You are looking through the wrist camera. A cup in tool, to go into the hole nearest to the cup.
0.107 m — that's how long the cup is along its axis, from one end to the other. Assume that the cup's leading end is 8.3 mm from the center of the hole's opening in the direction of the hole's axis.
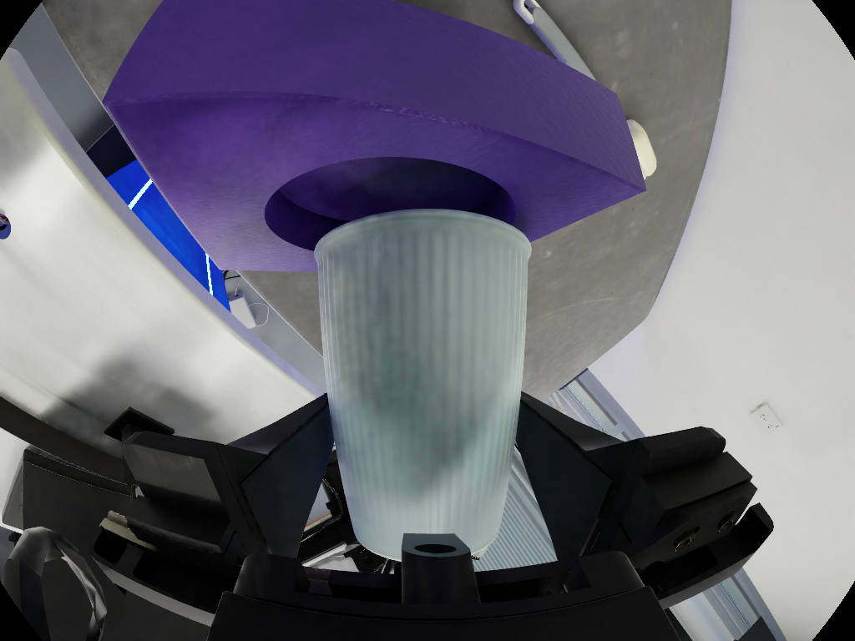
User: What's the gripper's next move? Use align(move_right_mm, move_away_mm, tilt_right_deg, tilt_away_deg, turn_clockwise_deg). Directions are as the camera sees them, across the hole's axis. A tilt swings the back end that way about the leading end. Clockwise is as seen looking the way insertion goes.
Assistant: align(-12.0, -12.6, 1, 3, 0)
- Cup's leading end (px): [421, 256]
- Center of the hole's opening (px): [388, 224]
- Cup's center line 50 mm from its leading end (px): [423, 387]
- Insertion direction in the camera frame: [-0.03, -1.00, 0.10]
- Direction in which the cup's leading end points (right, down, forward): [-0.02, -0.99, 0.15]
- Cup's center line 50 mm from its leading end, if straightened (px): [424, 386]
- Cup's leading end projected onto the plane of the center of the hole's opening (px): [421, 235]
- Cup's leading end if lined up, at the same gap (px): [388, 246]
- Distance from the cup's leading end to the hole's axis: 17.4 mm
